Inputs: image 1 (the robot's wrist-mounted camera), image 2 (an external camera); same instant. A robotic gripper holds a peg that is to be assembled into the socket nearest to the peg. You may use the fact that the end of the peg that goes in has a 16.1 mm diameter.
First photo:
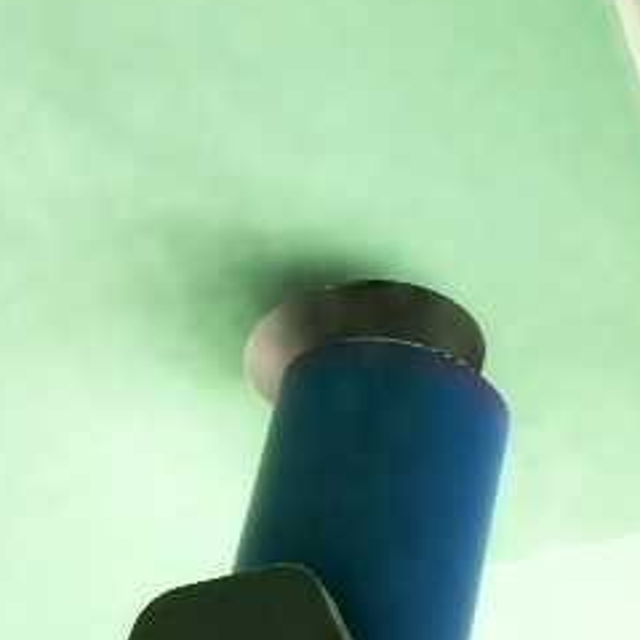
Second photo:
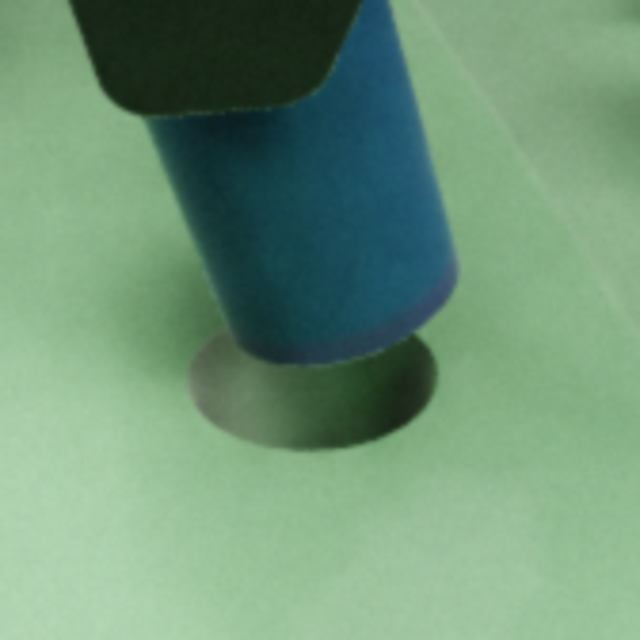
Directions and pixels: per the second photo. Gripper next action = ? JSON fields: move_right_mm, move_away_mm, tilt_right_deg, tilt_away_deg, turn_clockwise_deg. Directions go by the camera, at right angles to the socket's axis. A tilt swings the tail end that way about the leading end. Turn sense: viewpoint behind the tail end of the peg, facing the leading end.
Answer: {"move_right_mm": -2.2, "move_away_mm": -1.4, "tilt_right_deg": 14, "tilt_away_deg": 2, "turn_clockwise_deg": 0}
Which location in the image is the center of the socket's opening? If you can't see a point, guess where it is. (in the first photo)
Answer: x=365, y=359
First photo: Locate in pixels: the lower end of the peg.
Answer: x=395, y=401
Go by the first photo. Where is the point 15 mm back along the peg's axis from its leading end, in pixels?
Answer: x=354, y=594
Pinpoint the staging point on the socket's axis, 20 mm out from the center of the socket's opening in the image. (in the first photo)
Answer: x=379, y=601
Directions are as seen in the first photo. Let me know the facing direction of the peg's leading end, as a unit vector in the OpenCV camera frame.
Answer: [0.20, -0.85, 0.49]
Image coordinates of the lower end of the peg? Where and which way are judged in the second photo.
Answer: x=342, y=293
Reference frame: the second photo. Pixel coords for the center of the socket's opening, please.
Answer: x=312, y=370
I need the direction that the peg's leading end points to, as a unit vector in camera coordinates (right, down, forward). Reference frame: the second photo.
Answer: [0.28, 0.75, 0.60]
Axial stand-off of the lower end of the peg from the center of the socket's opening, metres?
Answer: 0.0052 m
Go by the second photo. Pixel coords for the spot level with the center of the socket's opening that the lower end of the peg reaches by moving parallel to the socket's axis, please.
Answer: x=343, y=358
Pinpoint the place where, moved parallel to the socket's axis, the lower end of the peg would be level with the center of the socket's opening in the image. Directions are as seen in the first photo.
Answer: x=391, y=343
